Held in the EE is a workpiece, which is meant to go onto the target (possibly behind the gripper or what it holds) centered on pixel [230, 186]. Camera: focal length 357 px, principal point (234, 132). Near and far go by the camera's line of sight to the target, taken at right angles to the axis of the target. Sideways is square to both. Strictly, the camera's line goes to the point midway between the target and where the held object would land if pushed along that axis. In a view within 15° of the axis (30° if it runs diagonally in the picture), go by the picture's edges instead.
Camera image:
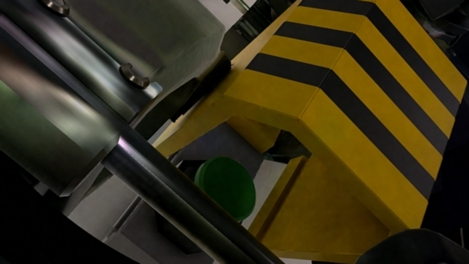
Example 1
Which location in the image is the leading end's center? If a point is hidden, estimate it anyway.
(226, 164)
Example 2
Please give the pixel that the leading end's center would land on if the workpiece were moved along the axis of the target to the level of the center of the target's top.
(214, 172)
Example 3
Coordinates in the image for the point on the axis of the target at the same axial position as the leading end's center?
(243, 178)
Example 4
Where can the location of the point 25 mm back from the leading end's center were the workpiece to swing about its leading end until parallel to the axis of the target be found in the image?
(262, 138)
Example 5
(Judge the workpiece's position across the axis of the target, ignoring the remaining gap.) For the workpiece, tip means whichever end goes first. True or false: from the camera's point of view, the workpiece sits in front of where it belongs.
True
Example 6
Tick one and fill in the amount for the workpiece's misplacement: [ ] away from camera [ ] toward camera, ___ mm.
Toward camera, 4.0 mm
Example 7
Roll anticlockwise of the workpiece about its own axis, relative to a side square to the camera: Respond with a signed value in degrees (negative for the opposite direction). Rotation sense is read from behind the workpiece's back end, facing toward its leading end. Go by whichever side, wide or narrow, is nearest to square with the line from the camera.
29
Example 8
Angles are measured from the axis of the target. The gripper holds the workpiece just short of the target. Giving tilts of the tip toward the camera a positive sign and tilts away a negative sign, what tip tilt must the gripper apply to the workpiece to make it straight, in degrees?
+15°
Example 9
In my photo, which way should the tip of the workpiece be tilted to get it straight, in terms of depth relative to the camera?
Toward the camera
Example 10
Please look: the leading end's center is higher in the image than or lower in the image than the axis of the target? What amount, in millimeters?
9.4 mm higher
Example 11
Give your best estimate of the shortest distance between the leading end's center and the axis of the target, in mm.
10.2
